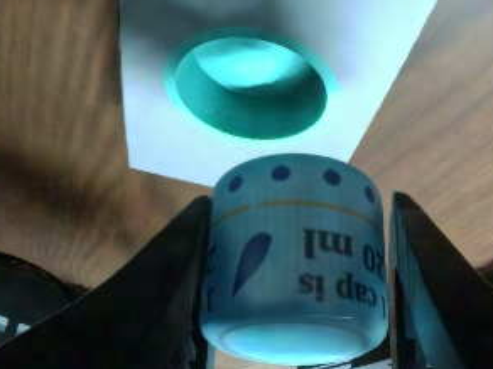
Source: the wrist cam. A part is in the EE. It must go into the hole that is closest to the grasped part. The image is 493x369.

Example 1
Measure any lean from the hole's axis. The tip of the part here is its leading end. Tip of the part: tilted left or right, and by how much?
Left by 4°

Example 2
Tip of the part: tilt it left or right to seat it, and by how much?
Right by 4°

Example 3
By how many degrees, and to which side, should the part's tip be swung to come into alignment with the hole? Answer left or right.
4 degrees, right

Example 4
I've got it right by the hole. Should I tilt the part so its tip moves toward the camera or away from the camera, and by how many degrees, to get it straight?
Tip toward the camera, 6°

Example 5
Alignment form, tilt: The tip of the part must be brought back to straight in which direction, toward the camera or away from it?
The tip must be brought back 6° toward the camera.

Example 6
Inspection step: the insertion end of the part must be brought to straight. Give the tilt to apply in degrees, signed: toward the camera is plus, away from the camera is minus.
6°

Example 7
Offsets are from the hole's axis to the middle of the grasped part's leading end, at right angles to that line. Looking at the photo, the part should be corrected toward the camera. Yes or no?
No

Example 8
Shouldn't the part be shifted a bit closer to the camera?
No

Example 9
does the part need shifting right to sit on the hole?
no
